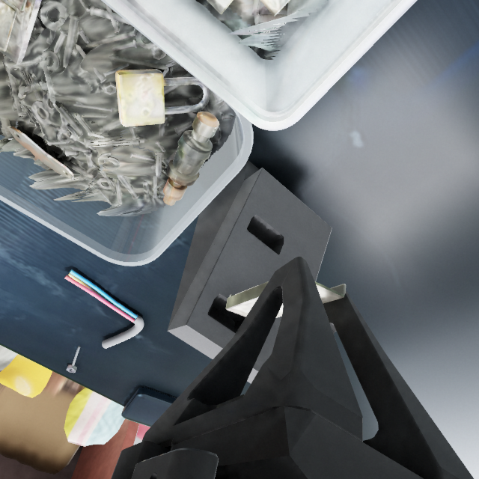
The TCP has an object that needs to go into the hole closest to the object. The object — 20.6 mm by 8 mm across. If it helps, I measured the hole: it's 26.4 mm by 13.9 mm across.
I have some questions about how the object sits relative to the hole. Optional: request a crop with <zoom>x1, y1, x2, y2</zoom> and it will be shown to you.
<zoom>110, 190, 330, 410</zoom>
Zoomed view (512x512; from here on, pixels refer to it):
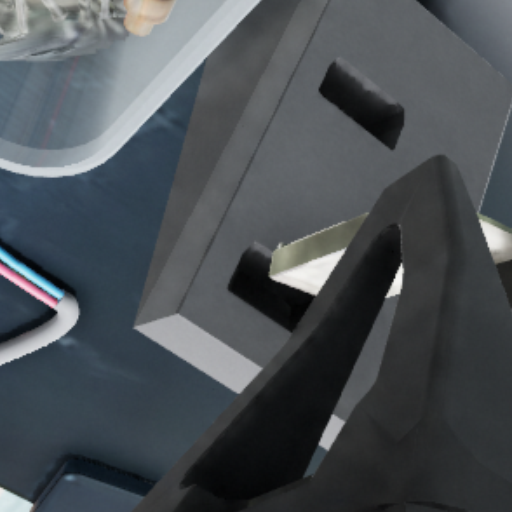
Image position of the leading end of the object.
(312, 275)
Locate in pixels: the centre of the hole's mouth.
(283, 293)
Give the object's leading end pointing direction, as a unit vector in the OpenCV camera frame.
[-0.56, 0.33, 0.76]
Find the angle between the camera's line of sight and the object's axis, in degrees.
37
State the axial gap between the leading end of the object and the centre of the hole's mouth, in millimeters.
21
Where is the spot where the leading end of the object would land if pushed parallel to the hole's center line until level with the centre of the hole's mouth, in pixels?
(259, 291)
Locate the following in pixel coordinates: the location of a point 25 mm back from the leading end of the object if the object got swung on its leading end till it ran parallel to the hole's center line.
(388, 252)
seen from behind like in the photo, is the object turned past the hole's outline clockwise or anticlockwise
anticlockwise
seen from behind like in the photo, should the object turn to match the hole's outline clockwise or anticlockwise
clockwise
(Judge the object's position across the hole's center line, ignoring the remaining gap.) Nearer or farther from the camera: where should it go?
farther
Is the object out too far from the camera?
No
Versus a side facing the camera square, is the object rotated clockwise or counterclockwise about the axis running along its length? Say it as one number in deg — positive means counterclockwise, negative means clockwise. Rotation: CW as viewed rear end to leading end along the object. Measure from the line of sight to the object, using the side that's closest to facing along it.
-34
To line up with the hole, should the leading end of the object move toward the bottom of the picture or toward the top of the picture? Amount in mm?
2 mm down
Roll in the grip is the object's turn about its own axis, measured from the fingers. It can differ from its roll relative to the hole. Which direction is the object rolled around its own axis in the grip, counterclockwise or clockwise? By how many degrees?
12 deg counterclockwise
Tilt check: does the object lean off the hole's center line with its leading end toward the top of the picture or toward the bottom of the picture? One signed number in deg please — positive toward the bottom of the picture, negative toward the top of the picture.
1
